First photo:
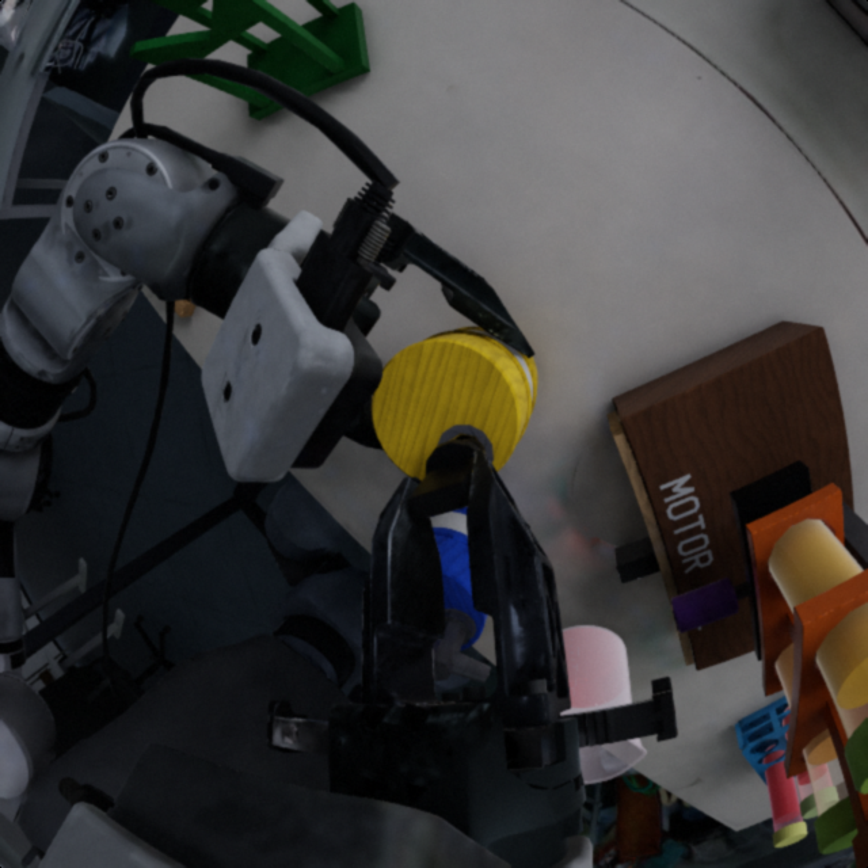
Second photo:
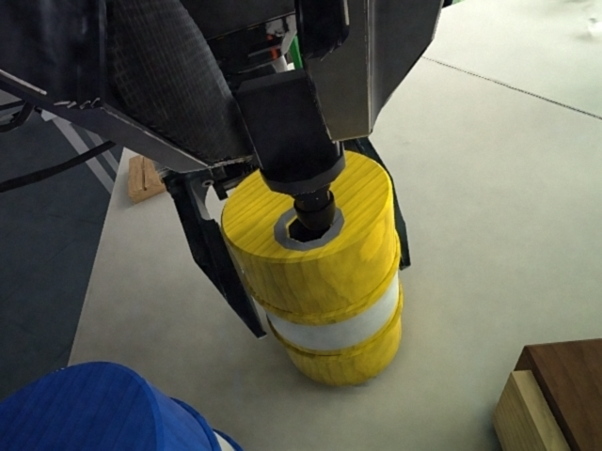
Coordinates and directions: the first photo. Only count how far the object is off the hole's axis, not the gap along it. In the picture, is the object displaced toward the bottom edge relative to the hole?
No
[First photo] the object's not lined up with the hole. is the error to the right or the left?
to the right
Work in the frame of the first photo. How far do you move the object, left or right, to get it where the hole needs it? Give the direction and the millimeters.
3.2 mm left
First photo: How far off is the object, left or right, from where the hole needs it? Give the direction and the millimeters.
3.2 mm right
